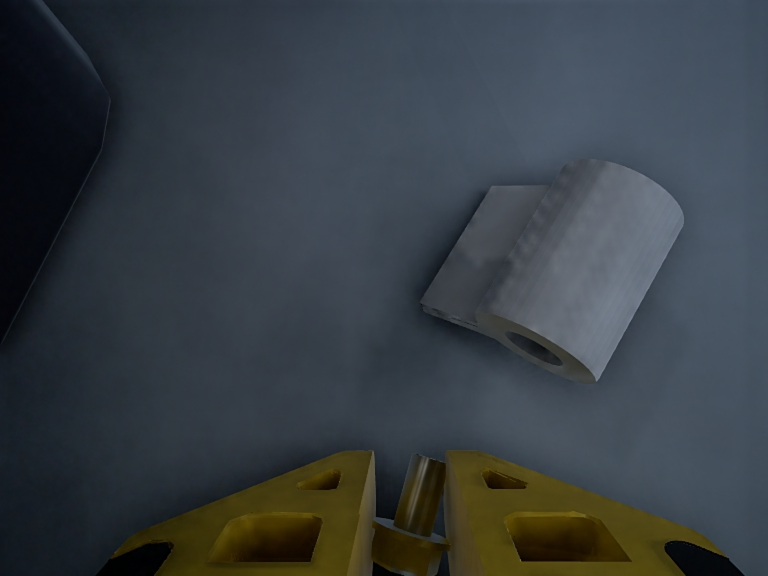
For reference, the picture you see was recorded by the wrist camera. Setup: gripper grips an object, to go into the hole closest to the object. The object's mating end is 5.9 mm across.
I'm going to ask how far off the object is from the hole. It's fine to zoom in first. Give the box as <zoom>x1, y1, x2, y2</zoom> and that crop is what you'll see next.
<zoom>270, 136, 710, 576</zoom>
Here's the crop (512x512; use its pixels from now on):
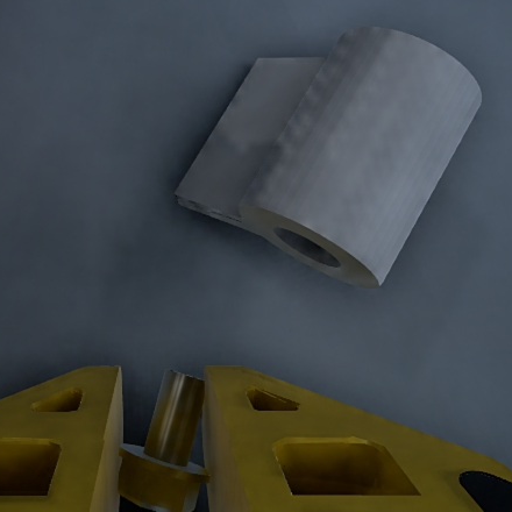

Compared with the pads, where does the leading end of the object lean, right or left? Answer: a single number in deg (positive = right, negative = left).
16

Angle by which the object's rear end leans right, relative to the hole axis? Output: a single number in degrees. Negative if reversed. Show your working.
Leading end at (187, 375)
10 mm back along its center line: (167, 451)
If it were straight, that would be at (147, 441)
The difference has a component of 21.4 px right
At about 7.81 px/mm, that's 21.4 / 7.81 = 2.7 mm
Its rear end leans asin(2.7 / 10) = 16° that way, so its leading end points left
=> 16

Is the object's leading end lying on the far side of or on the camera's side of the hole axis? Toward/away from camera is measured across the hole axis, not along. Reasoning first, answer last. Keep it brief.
Leading end at (187, 375), hole at (306, 247)
Gap along the axis ≈ 21.7 mm
Pushed straight in, it lands at (267, 238)
Its miss has a component of 11.3 px away from the camera
Scale that way ≈ 1.51 px/mm
Offset = 11.3 / 1.51 = 7.5 mm
=> Far side
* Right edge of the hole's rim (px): (340, 266)
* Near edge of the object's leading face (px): (186, 375)
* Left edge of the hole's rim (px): (272, 228)
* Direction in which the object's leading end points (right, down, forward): [0.28, -0.93, 0.22]
